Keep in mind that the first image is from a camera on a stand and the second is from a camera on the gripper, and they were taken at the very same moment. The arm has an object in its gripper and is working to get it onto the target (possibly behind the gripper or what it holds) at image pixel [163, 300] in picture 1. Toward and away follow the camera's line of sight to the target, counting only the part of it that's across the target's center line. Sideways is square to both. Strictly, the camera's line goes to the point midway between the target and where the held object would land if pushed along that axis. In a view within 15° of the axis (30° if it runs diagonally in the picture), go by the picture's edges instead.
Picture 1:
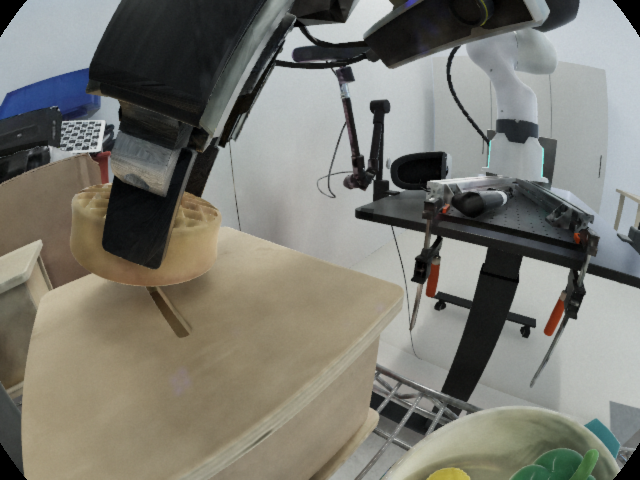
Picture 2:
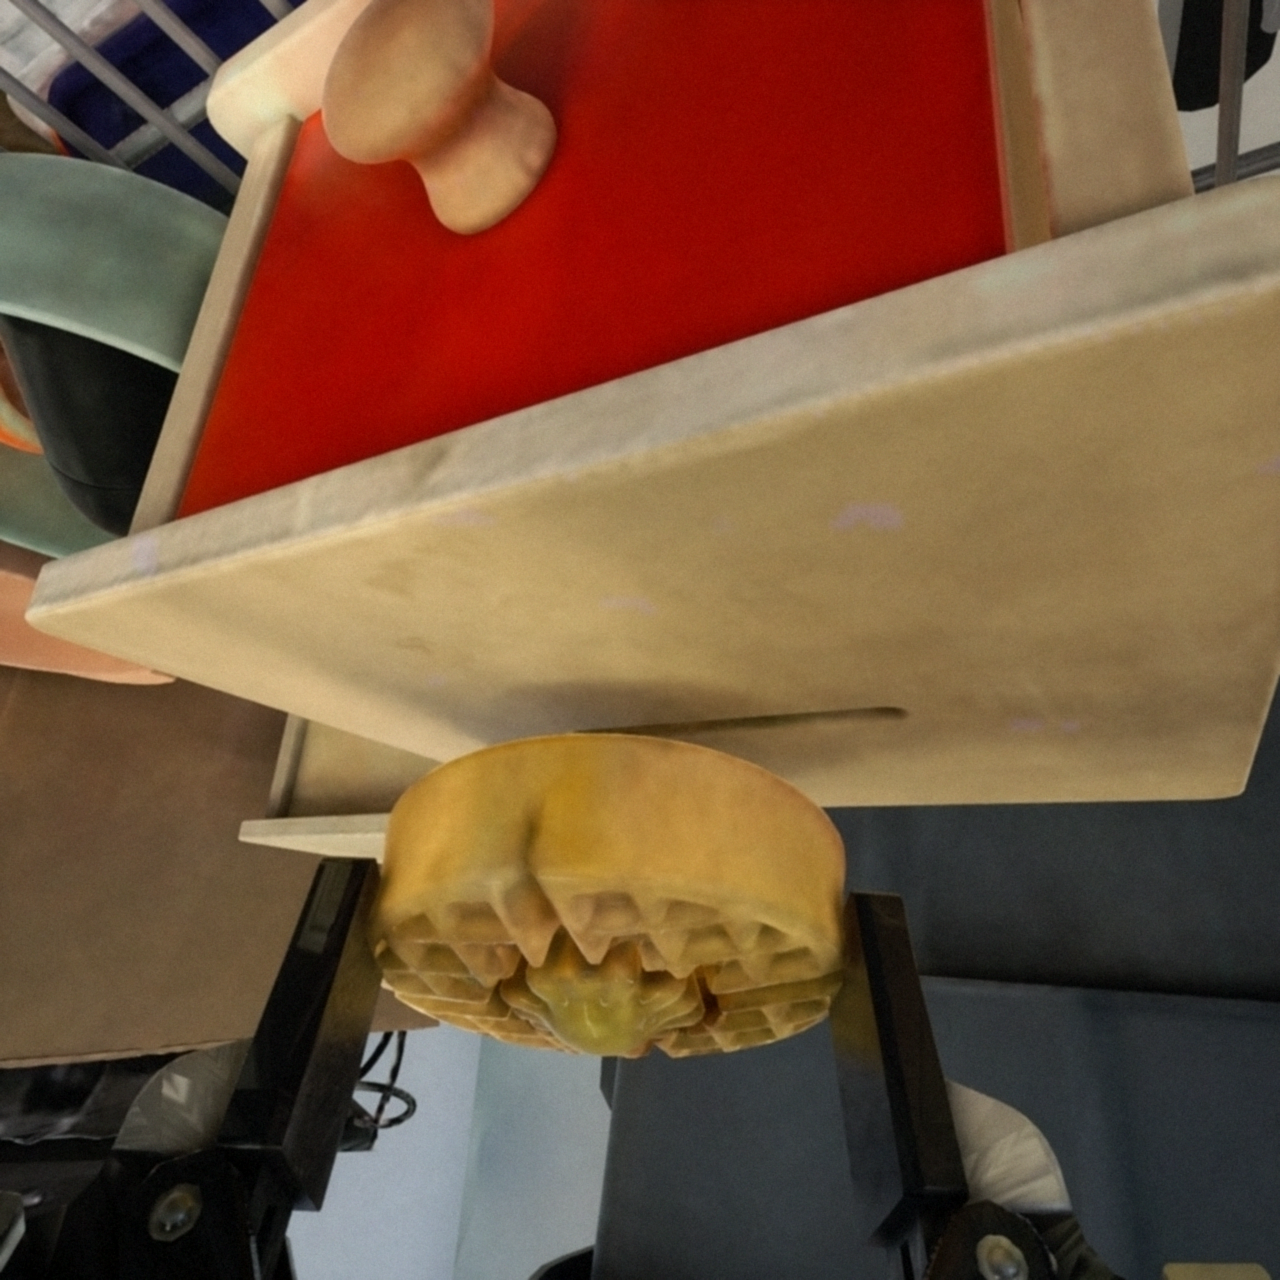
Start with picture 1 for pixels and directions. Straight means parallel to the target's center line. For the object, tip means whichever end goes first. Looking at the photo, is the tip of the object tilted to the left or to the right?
To the left.
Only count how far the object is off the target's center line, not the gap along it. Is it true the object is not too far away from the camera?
No
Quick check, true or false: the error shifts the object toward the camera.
False
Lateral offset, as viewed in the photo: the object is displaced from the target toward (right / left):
Left
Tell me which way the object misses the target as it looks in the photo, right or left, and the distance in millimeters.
Left, 1.1 millimeters
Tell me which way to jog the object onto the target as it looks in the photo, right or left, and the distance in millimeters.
Right, 1.1 millimeters
